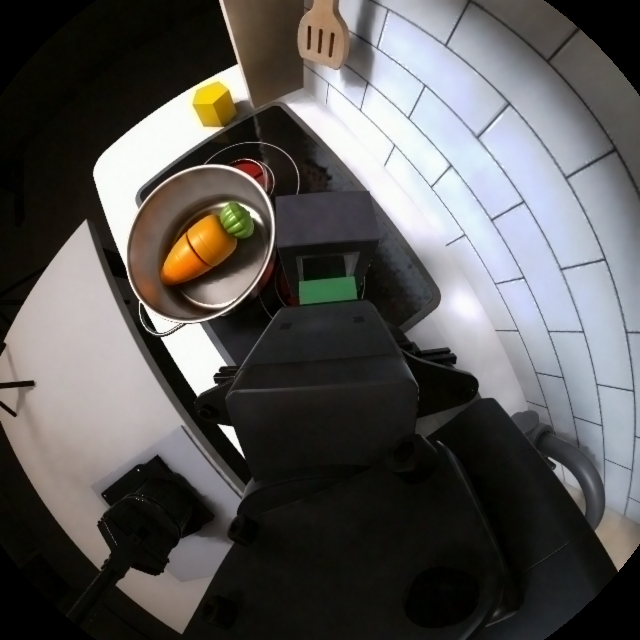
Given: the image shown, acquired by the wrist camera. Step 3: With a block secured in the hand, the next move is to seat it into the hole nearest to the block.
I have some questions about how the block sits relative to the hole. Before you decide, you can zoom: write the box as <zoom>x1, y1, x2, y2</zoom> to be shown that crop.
<zoom>270, 200, 380, 310</zoom>
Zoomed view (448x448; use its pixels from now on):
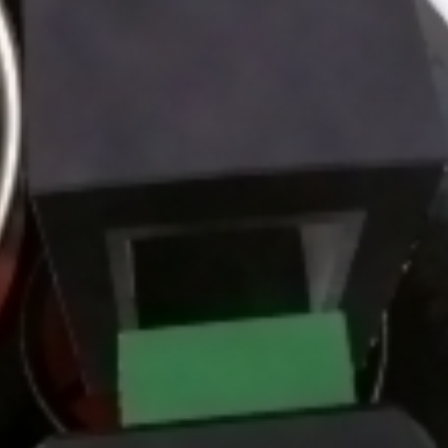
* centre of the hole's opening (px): (231, 291)
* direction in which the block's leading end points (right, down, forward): [-0.06, -0.92, 0.38]
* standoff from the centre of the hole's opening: 16.2 mm
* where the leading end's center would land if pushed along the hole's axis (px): (227, 278)

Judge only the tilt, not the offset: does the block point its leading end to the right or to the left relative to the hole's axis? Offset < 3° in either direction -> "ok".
ok

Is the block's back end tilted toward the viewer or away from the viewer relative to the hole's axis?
toward

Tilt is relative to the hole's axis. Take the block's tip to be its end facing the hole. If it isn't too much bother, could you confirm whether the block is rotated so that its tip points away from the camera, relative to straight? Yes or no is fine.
Yes

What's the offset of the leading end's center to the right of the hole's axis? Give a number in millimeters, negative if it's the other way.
-0.3

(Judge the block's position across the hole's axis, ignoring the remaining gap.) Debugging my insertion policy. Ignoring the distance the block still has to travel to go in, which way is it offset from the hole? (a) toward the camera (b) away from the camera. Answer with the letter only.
a

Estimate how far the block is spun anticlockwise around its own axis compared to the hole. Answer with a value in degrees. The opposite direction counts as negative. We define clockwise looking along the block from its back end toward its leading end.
+4.8
